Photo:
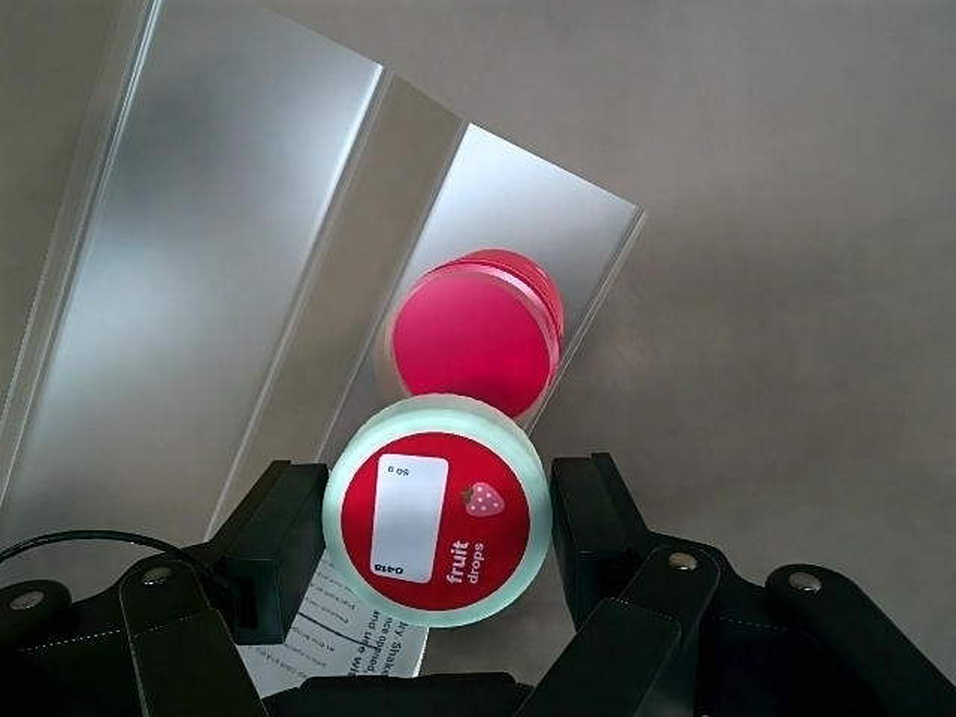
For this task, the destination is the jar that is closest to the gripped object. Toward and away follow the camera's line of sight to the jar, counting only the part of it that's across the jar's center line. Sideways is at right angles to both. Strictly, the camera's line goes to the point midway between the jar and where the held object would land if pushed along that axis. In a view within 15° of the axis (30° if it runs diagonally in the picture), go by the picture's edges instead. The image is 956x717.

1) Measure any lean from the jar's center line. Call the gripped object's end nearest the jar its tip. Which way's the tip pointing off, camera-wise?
Away from the camera.
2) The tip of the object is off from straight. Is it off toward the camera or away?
away
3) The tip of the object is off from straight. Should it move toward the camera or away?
toward
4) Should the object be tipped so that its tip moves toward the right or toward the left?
Its tip should move toward the right.
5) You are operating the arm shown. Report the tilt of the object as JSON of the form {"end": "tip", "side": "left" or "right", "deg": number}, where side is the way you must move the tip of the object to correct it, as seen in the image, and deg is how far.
{"end": "tip", "side": "right", "deg": 4.6}
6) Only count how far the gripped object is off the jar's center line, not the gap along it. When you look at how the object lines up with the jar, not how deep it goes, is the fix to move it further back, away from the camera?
No
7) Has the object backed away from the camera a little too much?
Yes
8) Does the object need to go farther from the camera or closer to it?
Closer to the camera, by 31.0 mm.
